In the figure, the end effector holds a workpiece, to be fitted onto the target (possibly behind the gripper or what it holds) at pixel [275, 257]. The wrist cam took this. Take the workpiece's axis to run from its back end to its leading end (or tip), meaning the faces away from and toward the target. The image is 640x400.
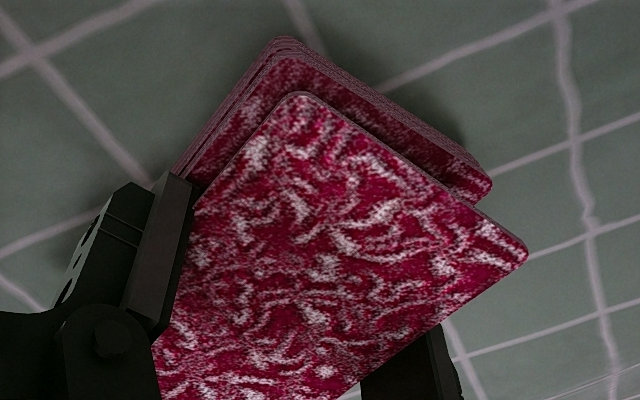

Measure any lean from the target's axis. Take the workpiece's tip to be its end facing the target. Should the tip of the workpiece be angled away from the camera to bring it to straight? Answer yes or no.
no
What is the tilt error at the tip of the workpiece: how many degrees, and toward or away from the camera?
5° away from the camera
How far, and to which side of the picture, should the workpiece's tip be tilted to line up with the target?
7° to the left
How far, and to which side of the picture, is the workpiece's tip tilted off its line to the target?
7° to the right
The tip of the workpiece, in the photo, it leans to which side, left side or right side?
right
